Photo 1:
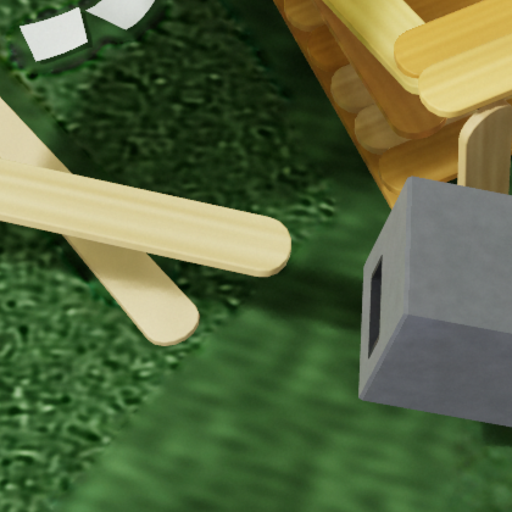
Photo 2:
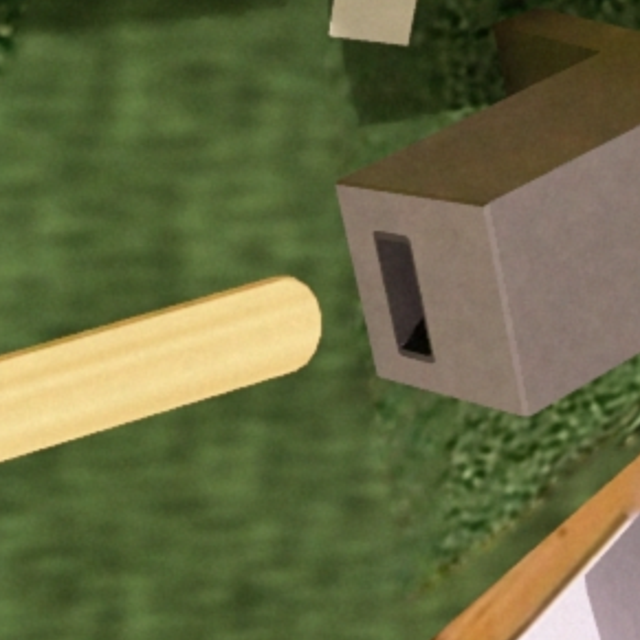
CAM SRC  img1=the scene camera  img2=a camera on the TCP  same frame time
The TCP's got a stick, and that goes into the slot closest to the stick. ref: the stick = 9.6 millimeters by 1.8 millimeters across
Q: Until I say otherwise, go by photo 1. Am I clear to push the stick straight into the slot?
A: Not yet. Tilt the stick's back end 10 deg towards the camera, pivoting on its leading end. Move the stick 0.5 cm down in the image. Then guide it straight in.
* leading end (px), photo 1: (290, 252)
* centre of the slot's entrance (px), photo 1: (375, 306)
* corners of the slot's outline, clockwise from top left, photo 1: (381, 259), (378, 335), (368, 354), (371, 279)
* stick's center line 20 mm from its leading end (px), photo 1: (150, 222)
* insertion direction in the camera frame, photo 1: [0.97, 0.17, 0.17]
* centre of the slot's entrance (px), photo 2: (403, 297)
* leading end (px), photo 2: (317, 314)
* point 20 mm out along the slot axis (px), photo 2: (256, 375)
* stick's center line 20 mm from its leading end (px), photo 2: (140, 366)
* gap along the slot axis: 1.3 cm
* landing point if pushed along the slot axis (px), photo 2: (415, 263)
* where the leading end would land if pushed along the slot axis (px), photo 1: (382, 270)
